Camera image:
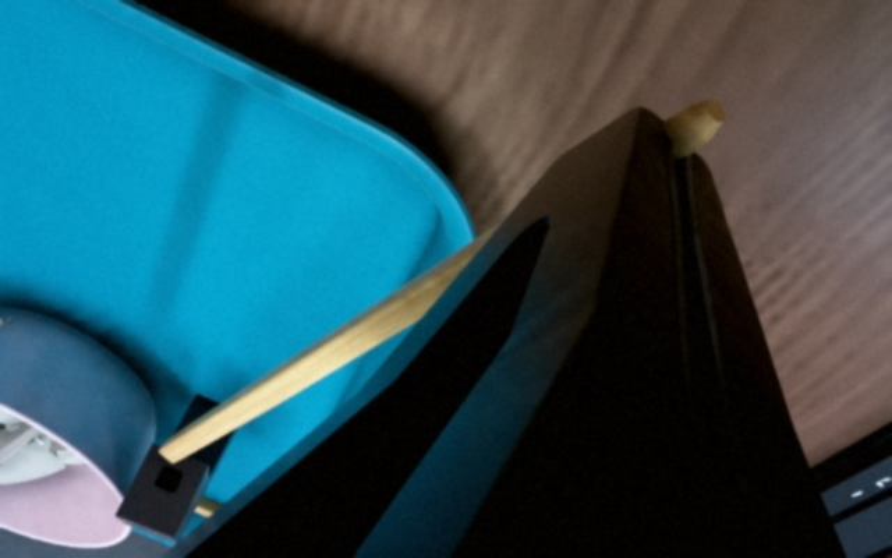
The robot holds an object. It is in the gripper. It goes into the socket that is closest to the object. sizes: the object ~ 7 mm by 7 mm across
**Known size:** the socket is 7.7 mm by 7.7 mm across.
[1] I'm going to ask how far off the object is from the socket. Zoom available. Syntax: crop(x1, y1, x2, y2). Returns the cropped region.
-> crop(110, 370, 250, 510)
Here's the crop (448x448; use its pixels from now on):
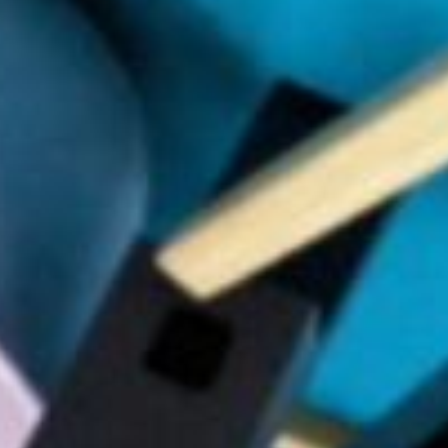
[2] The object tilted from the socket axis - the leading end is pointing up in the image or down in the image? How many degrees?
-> up, 1°
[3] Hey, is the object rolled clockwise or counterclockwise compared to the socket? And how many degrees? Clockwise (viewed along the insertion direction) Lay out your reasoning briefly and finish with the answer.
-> Across its leading end, its midline runs from (173, 235) to (224, 276)
Matched to the socket, that would run from (168, 242) to (229, 269)
So it's rolled about 15° clockwise
=> clockwise, 15°
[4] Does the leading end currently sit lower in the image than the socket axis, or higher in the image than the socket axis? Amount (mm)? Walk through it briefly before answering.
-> Leading end at (199, 255), socket at (189, 347)
Gap along the axis ≈ 6.5 mm
Pushed straight in, it lands at (201, 265)
Its miss has a component of 82.2 px up in the image
Scale that way ≈ 9.39 px/mm
Offset = 82.2 / 9.39 = 8.8 mm
=> higher, 8.8 mm
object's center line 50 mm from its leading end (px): (315, 184)
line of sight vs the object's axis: 13°
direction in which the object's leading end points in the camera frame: [-0.50, 0.31, 0.81]
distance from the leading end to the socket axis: 8.7 mm
